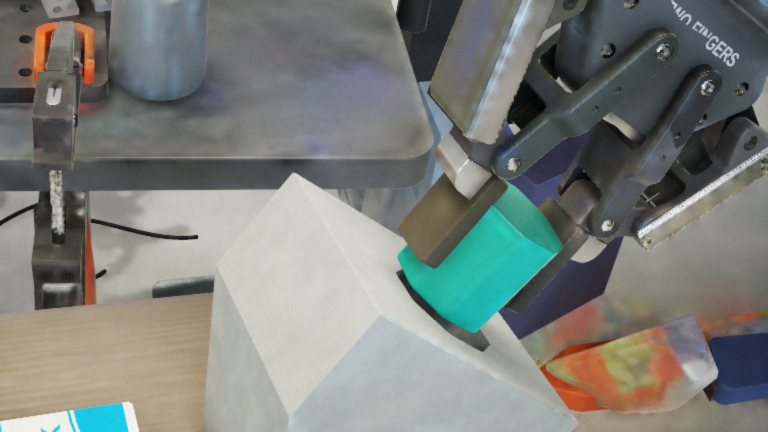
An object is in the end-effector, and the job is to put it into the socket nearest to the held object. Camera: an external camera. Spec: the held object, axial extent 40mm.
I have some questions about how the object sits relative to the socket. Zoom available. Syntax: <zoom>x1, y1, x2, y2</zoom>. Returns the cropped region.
<zoom>340, 160, 590, 410</zoom>
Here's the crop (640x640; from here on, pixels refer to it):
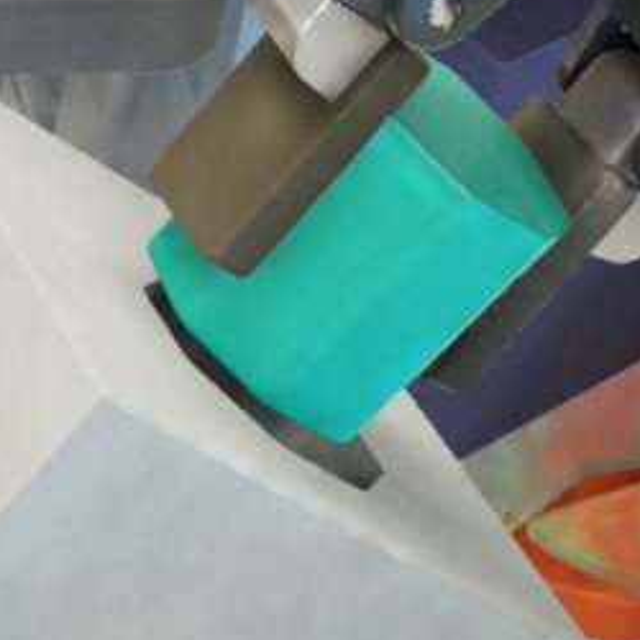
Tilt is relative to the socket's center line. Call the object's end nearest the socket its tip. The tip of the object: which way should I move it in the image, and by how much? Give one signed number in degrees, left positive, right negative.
-3°
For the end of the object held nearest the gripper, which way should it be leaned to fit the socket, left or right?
left
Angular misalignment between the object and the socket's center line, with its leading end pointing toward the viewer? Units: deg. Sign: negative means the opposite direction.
-6
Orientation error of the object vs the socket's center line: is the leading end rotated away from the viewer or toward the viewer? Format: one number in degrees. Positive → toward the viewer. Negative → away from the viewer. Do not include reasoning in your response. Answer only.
-6
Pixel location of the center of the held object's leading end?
(256, 334)
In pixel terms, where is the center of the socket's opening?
(265, 381)
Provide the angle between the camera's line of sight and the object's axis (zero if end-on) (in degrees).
72
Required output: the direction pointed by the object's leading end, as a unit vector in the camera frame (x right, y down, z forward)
[-0.65, 0.69, 0.31]
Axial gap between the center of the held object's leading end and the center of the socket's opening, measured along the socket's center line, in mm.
4 mm
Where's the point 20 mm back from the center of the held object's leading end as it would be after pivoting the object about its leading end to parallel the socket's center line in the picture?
(355, 224)
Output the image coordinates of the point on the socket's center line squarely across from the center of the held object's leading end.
(283, 360)
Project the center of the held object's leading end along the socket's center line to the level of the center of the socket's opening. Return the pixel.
(238, 355)
